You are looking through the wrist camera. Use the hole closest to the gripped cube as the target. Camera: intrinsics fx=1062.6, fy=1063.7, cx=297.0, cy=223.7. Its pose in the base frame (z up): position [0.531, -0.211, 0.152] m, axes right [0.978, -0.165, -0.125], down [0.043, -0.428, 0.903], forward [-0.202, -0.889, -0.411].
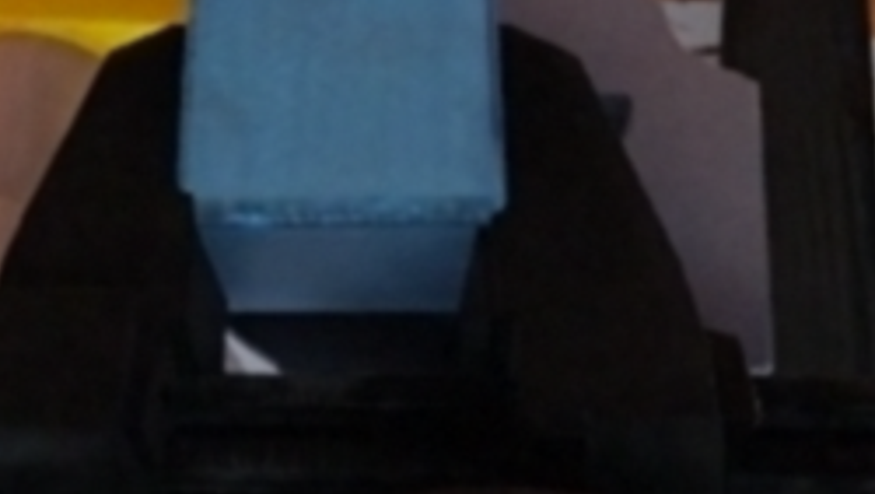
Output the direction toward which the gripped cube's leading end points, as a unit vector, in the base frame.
[-0.10, -0.99, -0.06]

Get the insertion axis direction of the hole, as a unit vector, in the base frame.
[0.00, -1.00, 0.00]

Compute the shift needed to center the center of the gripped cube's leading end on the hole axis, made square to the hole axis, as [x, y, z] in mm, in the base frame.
[16.5, 0.0, -4.5]

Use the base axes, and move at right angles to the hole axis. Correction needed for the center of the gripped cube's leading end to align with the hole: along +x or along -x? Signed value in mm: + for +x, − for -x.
16.5

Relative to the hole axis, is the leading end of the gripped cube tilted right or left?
left

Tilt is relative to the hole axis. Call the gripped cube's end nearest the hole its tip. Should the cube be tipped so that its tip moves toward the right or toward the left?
Its tip should move toward the right.

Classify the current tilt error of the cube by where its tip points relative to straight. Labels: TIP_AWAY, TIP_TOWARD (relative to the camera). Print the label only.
TIP_AWAY

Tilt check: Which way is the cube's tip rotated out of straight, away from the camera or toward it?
The tip is rotated 4° away from the camera.

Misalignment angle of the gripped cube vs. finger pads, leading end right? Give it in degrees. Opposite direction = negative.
0

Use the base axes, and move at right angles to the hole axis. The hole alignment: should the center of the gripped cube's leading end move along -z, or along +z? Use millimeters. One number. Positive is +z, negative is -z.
-4.5

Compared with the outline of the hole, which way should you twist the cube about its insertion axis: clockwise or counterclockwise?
Twist it clockwise.

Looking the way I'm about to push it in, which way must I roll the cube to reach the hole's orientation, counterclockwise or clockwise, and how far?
Clockwise, 6°.
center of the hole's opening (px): (489, 202)
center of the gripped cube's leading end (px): (348, 200)
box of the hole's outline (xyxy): [340, 87, 632, 335]
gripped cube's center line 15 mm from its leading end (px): (344, 146)
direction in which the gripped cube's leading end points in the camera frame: [0.08, 0.37, 0.93]
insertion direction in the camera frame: [0.16, 0.43, 0.89]
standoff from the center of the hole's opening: 8.0 mm
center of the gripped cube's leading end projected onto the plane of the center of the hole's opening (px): (356, 228)
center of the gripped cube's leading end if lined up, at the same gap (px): (489, 172)
